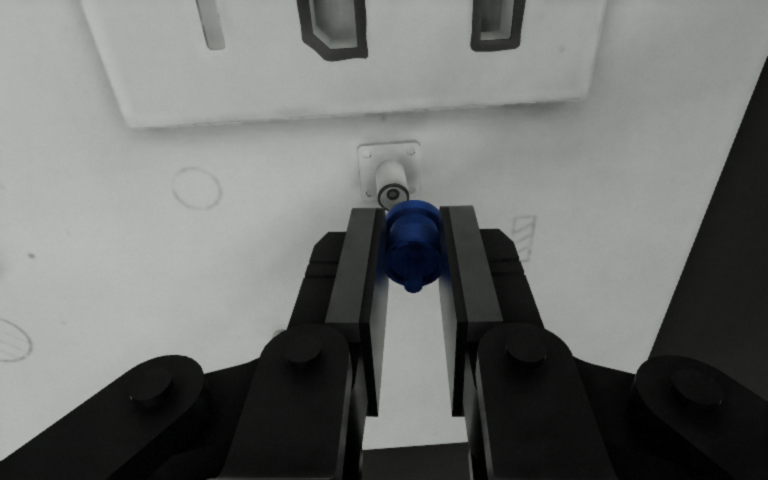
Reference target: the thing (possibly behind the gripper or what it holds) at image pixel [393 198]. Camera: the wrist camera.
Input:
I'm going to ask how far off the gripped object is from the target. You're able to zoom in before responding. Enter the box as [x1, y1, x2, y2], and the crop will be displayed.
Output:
[320, 140, 500, 320]
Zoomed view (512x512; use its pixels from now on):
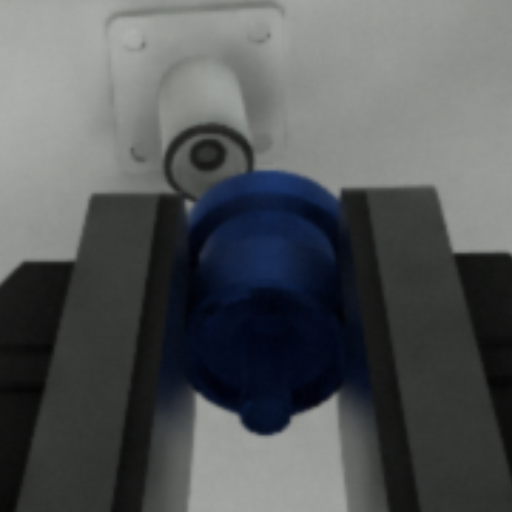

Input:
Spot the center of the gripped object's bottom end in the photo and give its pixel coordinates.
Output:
(267, 241)

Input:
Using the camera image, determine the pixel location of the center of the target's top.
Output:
(209, 167)

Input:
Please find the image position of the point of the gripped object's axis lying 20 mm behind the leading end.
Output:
(269, 397)

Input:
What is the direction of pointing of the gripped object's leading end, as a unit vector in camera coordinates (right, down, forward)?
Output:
[0.05, -0.59, 0.81]

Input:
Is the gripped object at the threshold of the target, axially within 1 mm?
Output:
no

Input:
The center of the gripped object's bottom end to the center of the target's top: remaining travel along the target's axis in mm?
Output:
12.9 mm

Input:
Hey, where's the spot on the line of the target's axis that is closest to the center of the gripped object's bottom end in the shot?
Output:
(219, 241)

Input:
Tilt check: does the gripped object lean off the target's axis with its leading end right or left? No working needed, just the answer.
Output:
right

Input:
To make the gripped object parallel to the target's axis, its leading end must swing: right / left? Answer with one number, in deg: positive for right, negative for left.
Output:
-6

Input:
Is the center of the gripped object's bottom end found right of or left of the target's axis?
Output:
right

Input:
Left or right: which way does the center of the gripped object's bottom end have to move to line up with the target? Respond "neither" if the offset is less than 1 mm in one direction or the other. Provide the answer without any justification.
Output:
left
